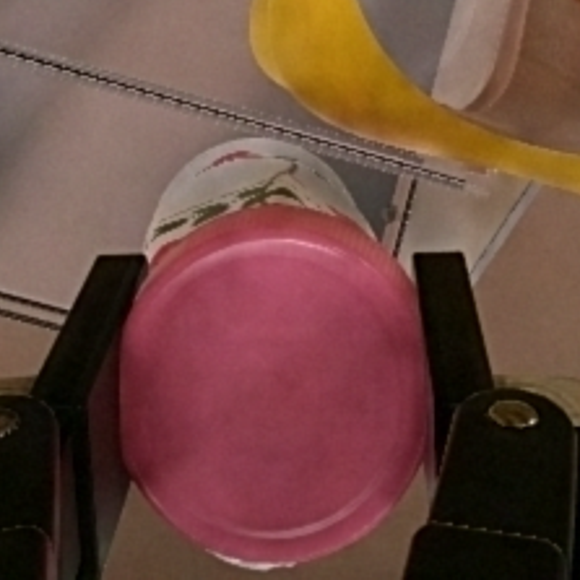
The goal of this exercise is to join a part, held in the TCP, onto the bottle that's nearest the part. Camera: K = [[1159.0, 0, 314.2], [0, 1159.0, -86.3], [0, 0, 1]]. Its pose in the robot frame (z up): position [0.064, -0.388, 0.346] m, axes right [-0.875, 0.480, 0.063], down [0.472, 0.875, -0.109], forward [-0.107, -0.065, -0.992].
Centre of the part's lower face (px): (277, 368)
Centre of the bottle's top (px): (271, 452)
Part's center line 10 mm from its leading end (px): (272, 390)
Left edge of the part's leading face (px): (119, 382)
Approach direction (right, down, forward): [-0.06, 0.11, 0.99]
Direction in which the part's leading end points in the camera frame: [0.04, 0.12, 0.99]
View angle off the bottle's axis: 19 deg
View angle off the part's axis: 15 deg
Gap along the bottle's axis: 35.0 mm
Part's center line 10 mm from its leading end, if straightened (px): (280, 391)
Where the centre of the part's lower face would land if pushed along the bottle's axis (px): (270, 306)

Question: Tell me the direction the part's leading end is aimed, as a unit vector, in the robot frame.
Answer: [-0.08, 0.05, -1.00]

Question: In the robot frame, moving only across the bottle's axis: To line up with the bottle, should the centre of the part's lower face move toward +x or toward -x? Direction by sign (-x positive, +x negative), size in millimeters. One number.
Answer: -10.5

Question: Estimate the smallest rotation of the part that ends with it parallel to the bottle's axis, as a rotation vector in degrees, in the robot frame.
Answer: [-3, -5, 0]

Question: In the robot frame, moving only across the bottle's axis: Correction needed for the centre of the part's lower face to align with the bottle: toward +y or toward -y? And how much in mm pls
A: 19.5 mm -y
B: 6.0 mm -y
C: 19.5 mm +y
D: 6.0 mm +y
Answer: C

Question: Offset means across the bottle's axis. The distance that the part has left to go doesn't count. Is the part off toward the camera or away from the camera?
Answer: toward the camera

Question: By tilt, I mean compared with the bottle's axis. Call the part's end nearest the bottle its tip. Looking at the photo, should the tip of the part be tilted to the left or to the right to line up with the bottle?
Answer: To the left.

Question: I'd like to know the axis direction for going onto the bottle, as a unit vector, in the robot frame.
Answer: [0.00, 0.00, -1.00]
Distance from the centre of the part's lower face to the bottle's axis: 22.2 mm
